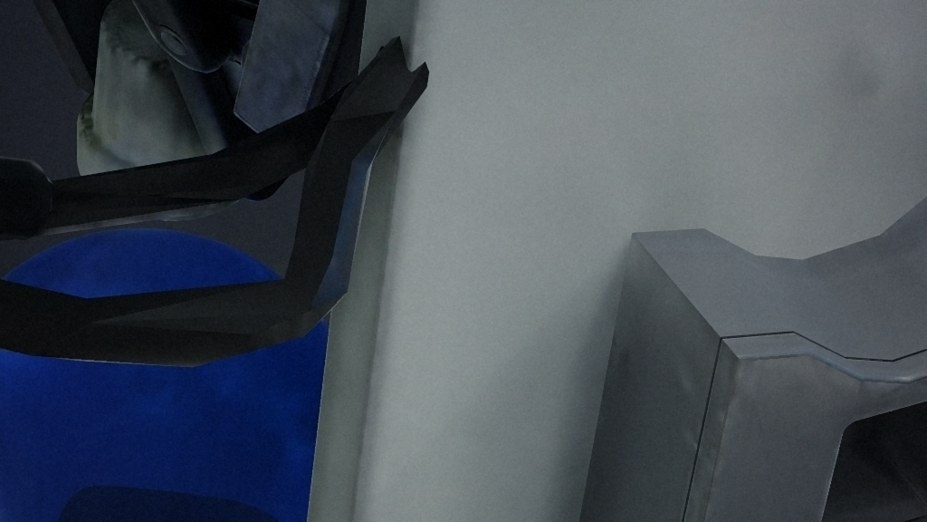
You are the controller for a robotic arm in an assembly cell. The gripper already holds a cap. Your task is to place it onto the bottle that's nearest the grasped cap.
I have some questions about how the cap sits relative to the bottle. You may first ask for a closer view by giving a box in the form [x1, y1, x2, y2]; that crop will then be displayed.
[0, 20, 320, 340]
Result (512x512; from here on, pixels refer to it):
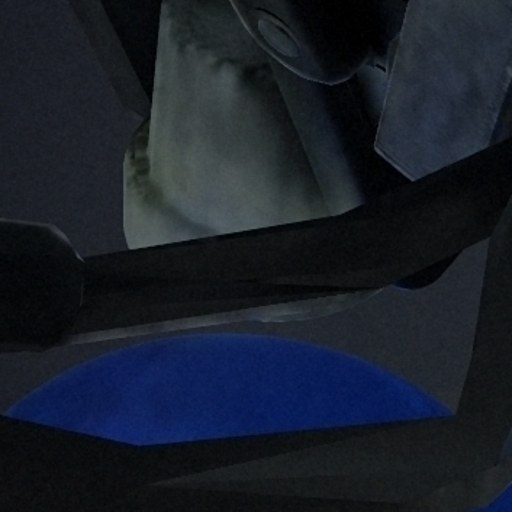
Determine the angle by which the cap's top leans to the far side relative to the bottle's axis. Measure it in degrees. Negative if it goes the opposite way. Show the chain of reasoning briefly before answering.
Leading end at (270, 227)
10 mm back along its center line: (273, 138)
If it were straight, that would be at (276, 133)
The difference has a component of 5.0 px to the near side
At about 6.81 px/mm, that's 5.0 / 6.81 = 0.7 mm
Its top leans asin(0.7 / 10) = 4° that way, so its leading end points to the far side
Answer: -4
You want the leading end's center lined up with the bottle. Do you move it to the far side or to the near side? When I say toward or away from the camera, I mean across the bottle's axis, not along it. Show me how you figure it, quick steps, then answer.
Leading end at (270, 227), bottle at (242, 381)
Gap along the axis ≈ 15.0 mm
Pushed straight on, it lands at (260, 362)
Its miss has a component of 20.3 px to the far side
Scale that way ≈ 6.99 px/mm
Offset = 20.3 / 6.99 = 2.9 mm
Answer: near side
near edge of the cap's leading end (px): (264, 324)
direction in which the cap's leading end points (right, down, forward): [-0.08, 0.74, 0.67]
